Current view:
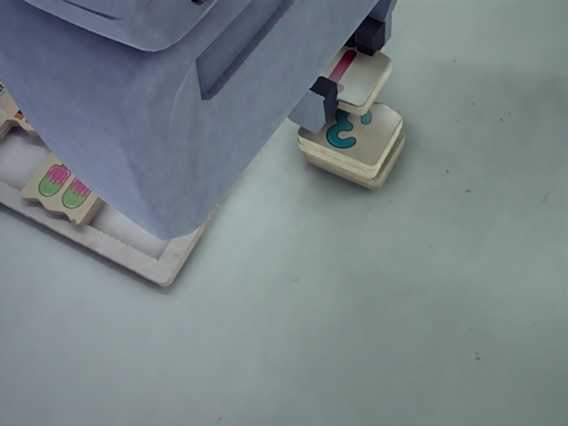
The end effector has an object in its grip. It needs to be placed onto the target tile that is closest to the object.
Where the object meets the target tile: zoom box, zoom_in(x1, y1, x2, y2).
zoom_in(220, 0, 510, 290)
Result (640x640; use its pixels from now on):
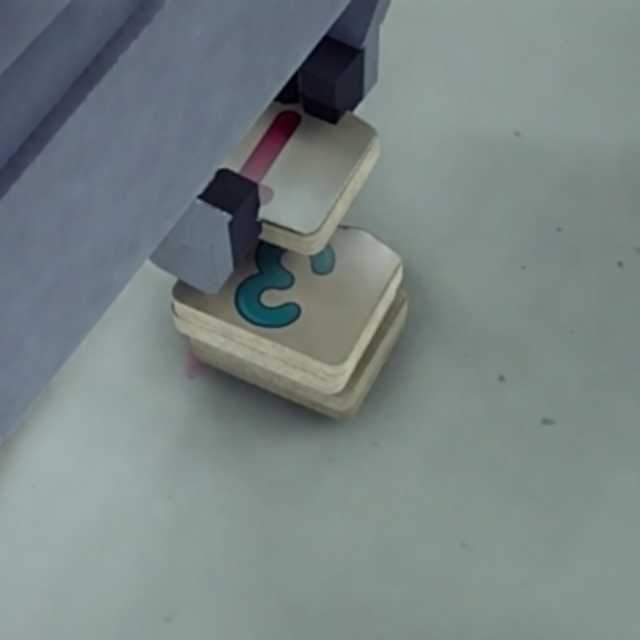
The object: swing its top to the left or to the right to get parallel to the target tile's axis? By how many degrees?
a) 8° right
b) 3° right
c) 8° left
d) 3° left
b
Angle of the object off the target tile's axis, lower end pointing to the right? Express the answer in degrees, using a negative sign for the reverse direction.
3
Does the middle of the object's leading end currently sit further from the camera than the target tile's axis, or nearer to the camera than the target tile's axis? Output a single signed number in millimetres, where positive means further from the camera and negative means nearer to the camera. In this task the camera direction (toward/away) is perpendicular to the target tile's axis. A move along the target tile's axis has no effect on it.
20.3
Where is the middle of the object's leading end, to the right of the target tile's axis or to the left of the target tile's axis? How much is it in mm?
Left, 2.2 mm
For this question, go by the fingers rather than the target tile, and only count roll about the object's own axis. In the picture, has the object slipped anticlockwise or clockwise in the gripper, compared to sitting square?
anticlockwise
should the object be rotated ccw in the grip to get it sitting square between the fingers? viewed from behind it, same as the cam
no
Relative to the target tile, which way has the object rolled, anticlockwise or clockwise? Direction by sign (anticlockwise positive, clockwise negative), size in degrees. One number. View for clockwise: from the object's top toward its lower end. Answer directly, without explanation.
-1
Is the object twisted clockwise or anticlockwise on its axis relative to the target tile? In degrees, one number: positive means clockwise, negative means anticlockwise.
1
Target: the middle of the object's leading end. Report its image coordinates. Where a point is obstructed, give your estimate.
(267, 170)
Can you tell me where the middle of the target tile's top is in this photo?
(287, 271)
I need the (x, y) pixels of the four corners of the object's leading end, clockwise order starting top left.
(222, 89), (388, 142), (316, 259), (148, 198)
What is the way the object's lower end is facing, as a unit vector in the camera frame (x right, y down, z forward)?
[0.20, 0.43, 0.88]
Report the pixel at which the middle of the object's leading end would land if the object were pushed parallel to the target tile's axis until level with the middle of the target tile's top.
(268, 182)
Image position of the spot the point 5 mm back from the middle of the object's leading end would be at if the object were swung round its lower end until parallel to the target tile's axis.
(265, 153)
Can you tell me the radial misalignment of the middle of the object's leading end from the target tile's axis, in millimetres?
20.4 mm
